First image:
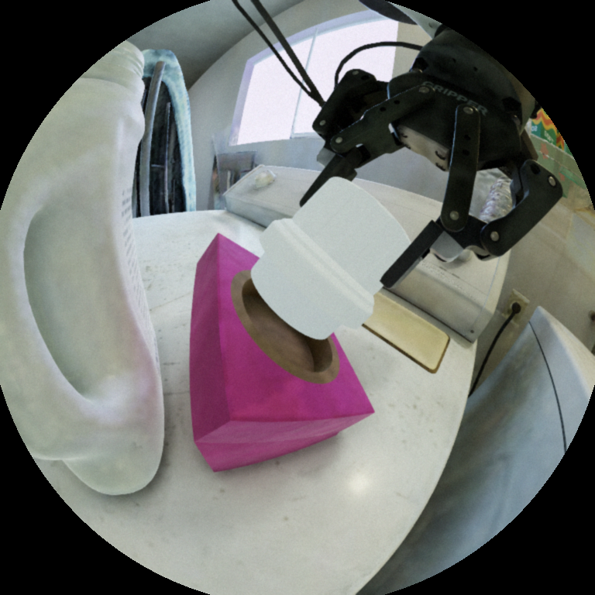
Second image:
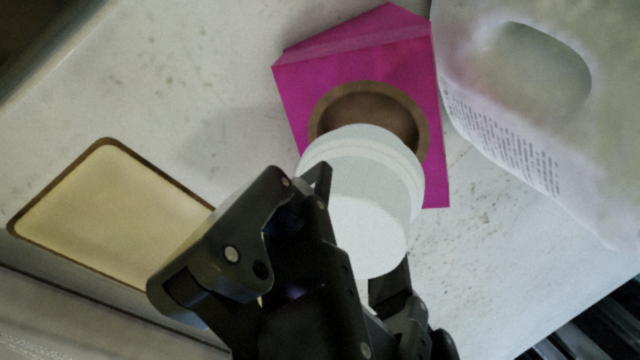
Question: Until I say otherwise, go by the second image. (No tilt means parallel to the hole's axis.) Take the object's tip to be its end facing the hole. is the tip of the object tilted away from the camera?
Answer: no

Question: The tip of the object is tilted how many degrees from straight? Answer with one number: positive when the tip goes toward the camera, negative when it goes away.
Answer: +2.3°

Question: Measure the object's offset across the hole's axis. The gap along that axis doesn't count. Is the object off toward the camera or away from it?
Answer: away
